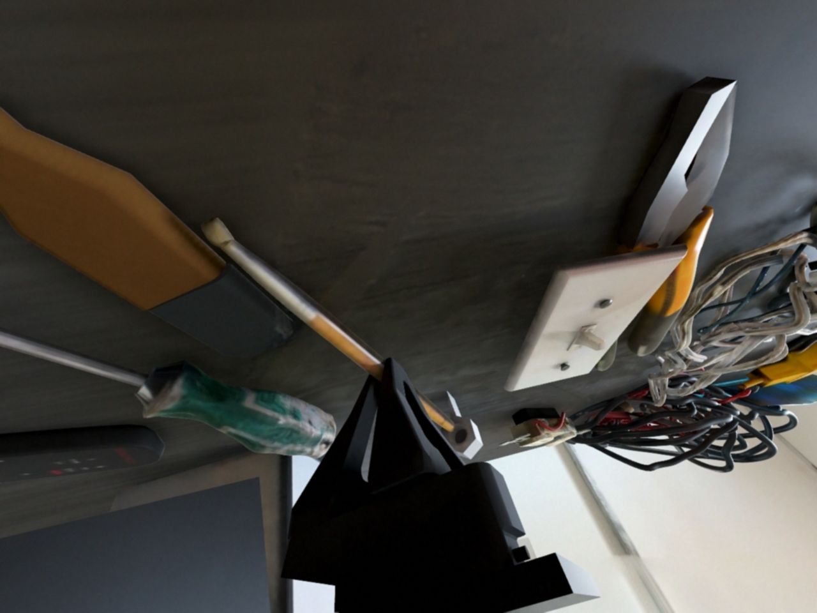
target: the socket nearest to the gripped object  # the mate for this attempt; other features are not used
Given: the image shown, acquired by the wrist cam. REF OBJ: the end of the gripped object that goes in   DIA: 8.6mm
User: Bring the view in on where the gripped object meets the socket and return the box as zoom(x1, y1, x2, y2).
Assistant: zoom(420, 380, 520, 480)
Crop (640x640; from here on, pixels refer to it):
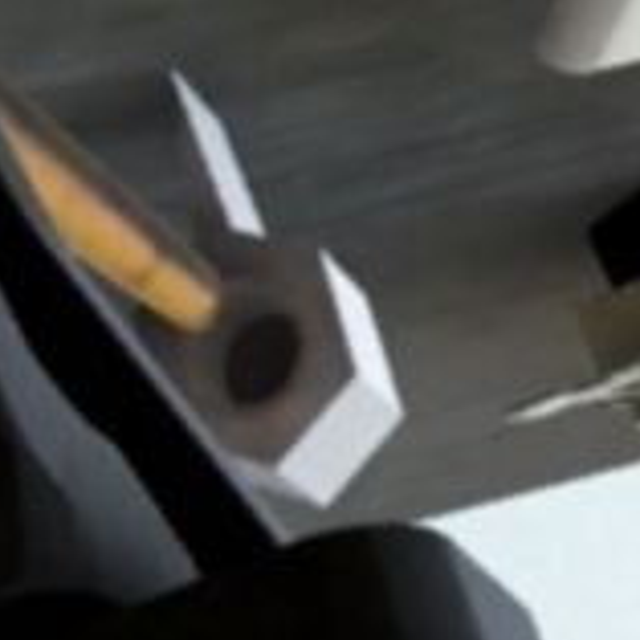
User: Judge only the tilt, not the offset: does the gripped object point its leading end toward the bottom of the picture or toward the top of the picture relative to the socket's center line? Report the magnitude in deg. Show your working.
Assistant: Leading end at [201, 302]
30 mm back along its center line: [93, 214]
If it were straight, that would be at [118, 230]
The difference has a component of 19.8 px toward the top of the picture
At about 9.28 px/mm, that's 19.8 / 9.28 = 2.1 mm
Its back end leans asin(2.1 / 30) = 4° that way, so its leading end points toward the bottom of the picture
So: Down, 4°
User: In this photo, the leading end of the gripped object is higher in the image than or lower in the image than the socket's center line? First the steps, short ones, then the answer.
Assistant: Leading end at [201, 302], socket at [241, 340]
Gap along the axis ≈ 1.9 mm
Pushed straight in, it lands at [206, 306]
Its miss has a component of 38.1 px toward the top of the picture
Scale that way ≈ 8.77 px/mm
Offset = 38.1 / 8.77 = 4.3 mm
So: Higher
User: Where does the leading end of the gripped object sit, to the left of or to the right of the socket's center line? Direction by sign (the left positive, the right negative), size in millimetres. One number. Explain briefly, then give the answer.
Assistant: Leading end at [201, 302], socket at [241, 340]
Gap along the axis ≈ 1.9 mm
Pushed straight in, it lands at [206, 306]
Its miss has a component of 31.6 px to the left
Scale that way ≈ 7.99 px/mm
Offset = 31.6 / 7.99 = 4.0 mm
So: +4.0
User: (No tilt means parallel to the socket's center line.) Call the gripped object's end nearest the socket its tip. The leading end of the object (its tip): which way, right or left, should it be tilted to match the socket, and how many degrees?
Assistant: Left, 5°
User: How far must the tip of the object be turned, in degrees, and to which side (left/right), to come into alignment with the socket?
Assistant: 5 degrees, left
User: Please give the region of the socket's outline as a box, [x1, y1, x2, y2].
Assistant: [183, 277, 300, 406]
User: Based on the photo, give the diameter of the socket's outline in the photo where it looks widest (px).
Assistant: 130 px
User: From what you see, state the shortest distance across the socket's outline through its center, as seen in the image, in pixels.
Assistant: 116 px
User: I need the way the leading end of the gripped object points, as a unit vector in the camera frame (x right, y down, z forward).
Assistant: [0.50, 0.60, 0.62]
